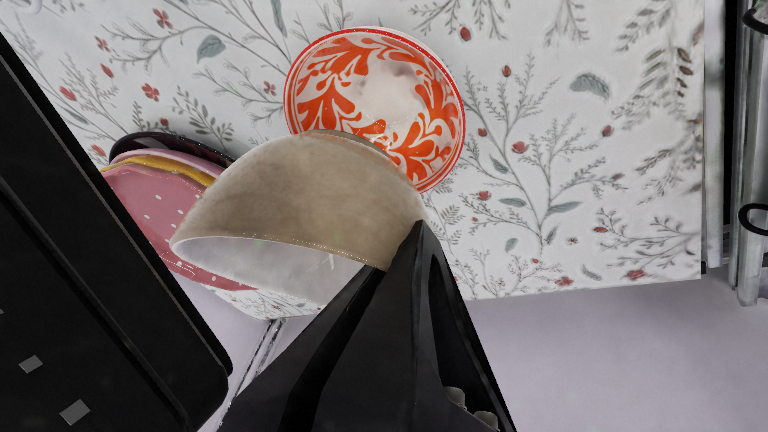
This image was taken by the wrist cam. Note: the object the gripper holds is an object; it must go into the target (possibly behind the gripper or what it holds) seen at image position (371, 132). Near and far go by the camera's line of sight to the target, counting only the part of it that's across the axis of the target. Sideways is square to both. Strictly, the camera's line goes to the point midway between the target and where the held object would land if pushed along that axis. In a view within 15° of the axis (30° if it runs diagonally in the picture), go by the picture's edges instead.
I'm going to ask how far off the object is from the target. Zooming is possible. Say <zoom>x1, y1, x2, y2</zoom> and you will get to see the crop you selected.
<zoom>210, 0, 610, 400</zoom>
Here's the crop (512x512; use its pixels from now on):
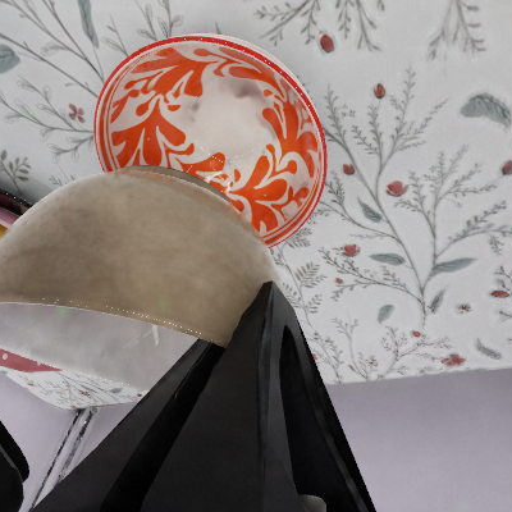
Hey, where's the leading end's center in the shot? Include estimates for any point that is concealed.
(169, 212)
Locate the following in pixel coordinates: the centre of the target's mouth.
(206, 169)
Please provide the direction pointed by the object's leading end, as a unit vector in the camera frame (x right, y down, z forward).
[0.16, -0.90, 0.41]
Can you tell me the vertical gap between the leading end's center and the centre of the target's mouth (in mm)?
36 mm
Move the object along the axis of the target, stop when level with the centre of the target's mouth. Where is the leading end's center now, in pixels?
(192, 166)
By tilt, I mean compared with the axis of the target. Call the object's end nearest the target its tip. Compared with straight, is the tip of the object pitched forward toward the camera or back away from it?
The tip is pitched forward toward the camera.
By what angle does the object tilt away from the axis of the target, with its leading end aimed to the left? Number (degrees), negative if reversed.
10.3
